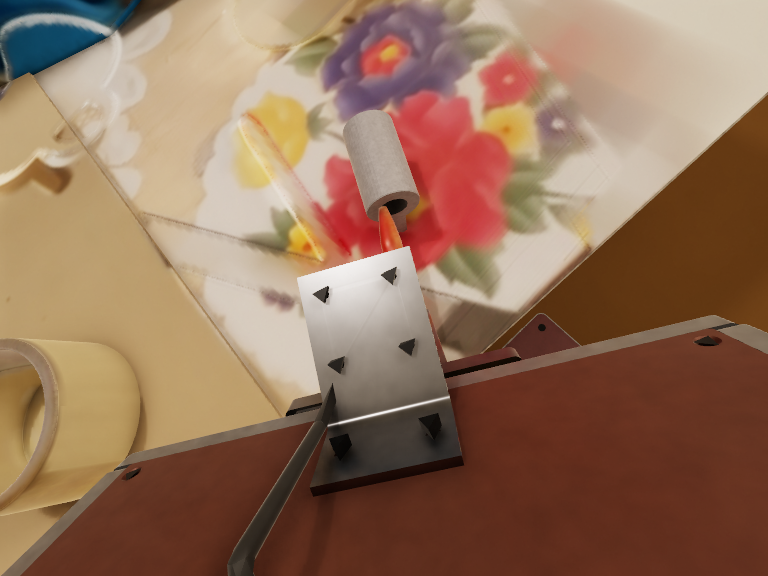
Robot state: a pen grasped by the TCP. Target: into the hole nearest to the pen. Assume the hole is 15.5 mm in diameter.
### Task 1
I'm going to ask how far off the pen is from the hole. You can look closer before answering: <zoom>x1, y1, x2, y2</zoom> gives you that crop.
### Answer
<zoom>330, 180, 430, 280</zoom>
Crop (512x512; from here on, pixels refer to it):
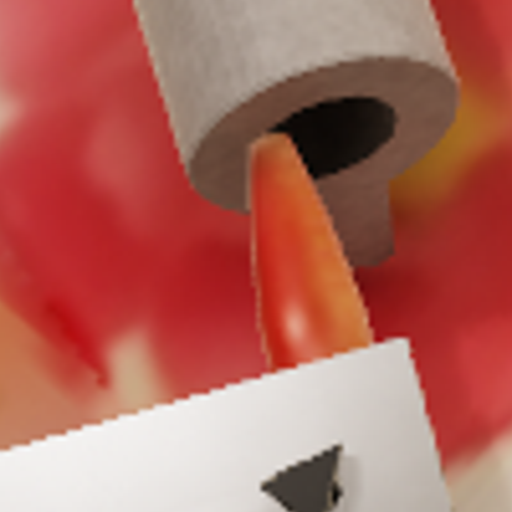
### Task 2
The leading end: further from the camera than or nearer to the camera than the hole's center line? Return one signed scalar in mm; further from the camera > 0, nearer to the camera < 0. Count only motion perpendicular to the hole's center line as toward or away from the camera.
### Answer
-5
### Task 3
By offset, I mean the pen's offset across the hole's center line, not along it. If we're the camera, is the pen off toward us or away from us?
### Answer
toward us
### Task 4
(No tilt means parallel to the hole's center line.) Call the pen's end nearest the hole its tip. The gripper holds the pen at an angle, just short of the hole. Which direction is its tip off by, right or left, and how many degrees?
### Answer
Right, 3.7 degrees
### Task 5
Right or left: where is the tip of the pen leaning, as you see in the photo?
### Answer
right
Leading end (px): (270, 145)
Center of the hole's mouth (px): (325, 140)
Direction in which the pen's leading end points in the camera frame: [-0.22, -0.94, 0.27]
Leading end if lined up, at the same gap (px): (328, 150)
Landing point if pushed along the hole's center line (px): (266, 134)
